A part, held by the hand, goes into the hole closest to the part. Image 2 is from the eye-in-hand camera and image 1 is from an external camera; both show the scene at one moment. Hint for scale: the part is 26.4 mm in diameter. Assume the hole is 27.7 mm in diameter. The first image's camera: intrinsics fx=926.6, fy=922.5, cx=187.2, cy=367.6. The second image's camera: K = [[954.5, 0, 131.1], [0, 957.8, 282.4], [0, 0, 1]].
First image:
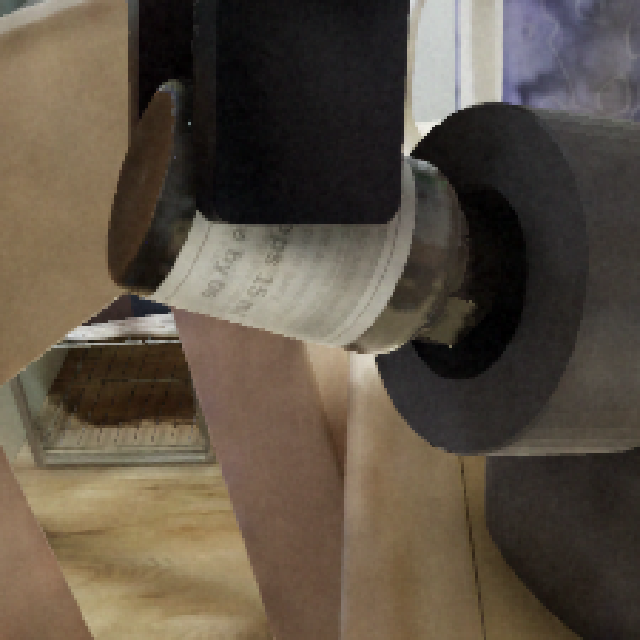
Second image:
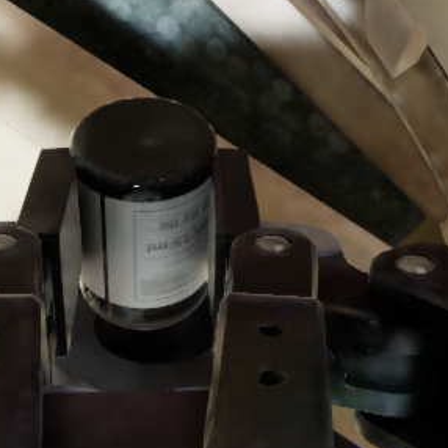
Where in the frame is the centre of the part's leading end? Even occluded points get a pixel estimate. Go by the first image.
(458, 280)
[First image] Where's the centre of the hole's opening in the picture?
(458, 281)
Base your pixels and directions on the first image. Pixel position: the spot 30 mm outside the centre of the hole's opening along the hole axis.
(262, 270)
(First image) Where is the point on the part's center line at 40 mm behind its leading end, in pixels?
(185, 196)
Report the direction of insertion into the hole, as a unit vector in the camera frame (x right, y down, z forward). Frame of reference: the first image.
[0.94, 0.01, 0.35]
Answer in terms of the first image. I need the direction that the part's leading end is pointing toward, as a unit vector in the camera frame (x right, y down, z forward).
[0.92, 0.22, 0.33]
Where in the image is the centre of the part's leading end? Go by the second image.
(144, 314)
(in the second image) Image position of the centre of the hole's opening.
(159, 322)
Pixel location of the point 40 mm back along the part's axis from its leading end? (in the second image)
(142, 163)
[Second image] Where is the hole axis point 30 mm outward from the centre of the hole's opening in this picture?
(152, 196)
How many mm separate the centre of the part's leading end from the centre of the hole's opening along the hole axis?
2 mm
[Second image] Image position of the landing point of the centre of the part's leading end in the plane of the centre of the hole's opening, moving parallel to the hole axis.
(144, 323)
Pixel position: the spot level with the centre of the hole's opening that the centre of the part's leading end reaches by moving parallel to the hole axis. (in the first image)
(472, 281)
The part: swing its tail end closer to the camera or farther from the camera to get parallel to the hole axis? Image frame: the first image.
closer
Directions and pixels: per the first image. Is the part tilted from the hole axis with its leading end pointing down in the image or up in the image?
down
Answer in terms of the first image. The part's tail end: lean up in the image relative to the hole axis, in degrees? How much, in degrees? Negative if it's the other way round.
12
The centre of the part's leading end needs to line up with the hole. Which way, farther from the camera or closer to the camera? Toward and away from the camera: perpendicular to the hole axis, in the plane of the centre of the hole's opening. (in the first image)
farther
